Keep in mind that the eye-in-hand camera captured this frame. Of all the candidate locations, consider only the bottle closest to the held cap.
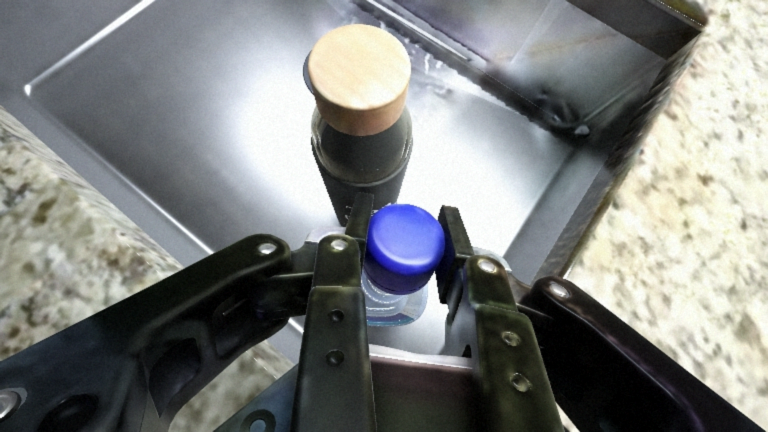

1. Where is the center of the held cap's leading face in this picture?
(397, 259)

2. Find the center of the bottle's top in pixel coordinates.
(388, 272)

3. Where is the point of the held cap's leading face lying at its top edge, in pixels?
(395, 228)

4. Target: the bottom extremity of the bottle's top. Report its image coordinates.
(388, 297)

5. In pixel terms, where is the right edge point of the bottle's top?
(411, 273)

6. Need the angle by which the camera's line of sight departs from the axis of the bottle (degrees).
6°

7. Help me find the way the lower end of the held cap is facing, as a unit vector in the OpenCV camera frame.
[-0.11, 0.55, 0.83]

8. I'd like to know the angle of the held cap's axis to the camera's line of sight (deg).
27°

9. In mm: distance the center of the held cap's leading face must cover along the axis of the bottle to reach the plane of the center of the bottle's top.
Unclear when looking along the axis: probably 34 to 51 mm. A look from the side would help.

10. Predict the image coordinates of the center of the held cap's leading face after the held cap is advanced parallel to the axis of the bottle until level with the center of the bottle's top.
(391, 268)

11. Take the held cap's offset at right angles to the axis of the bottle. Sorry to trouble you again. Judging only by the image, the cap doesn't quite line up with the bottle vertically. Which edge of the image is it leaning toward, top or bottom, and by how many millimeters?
Top, 2 mm

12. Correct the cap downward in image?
Yes

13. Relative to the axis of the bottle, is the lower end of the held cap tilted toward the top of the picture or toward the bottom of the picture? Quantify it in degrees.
down, 18°

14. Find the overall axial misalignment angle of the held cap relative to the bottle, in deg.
18°
